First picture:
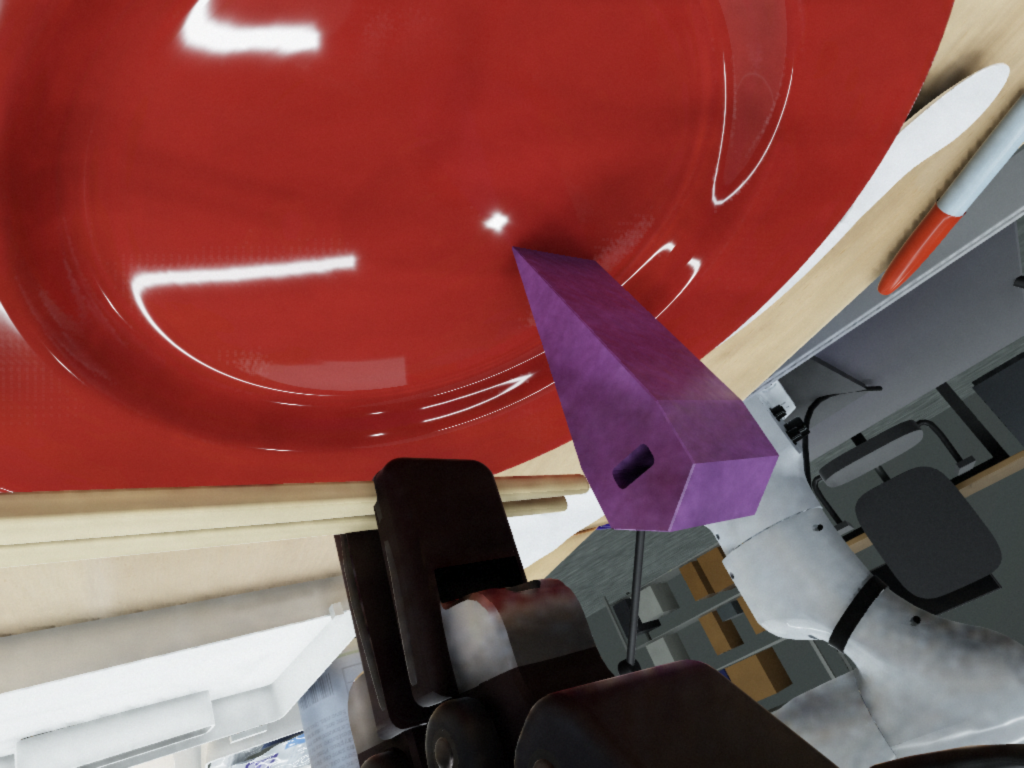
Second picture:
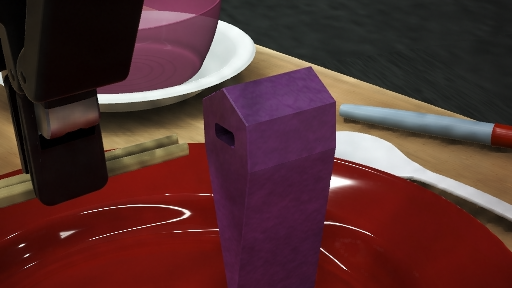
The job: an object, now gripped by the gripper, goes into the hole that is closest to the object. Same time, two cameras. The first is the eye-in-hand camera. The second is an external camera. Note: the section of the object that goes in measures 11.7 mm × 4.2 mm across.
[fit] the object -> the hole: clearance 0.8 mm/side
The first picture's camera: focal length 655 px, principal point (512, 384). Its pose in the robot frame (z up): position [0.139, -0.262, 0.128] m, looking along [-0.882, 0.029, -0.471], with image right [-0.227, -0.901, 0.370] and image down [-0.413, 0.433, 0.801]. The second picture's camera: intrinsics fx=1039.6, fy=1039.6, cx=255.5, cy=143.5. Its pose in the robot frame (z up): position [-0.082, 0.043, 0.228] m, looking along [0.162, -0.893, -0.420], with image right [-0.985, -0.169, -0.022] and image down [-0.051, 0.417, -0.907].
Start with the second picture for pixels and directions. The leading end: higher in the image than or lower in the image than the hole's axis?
Higher

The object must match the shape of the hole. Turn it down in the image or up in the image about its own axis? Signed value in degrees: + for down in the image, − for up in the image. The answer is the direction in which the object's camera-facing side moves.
0

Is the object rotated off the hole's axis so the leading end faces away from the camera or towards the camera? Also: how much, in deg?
Towards, 3°

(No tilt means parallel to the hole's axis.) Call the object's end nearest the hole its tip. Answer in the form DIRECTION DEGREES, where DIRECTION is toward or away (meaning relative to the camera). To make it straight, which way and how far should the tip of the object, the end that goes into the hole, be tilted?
away 3

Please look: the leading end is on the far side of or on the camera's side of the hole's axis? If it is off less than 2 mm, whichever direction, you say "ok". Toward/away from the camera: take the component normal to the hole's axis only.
Camera's side

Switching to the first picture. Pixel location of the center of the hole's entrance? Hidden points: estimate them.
(632, 466)

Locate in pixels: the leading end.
(572, 493)

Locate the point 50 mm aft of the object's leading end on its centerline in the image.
(368, 506)

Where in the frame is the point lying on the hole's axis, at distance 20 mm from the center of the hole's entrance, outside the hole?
(572, 472)

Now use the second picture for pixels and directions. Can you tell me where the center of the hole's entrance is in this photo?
(224, 135)

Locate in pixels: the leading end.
(181, 144)

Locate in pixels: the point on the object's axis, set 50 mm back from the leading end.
(36, 183)

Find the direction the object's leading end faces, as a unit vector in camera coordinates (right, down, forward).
[0.87, -0.24, 0.43]

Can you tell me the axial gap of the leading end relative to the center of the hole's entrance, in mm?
19 mm

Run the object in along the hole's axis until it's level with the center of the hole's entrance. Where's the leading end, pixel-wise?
(230, 131)

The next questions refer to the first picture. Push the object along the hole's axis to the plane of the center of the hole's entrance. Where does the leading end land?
(627, 486)

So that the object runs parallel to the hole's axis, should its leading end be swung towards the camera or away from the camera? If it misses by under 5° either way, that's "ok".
ok

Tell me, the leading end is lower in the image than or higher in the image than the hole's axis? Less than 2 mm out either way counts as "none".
Lower
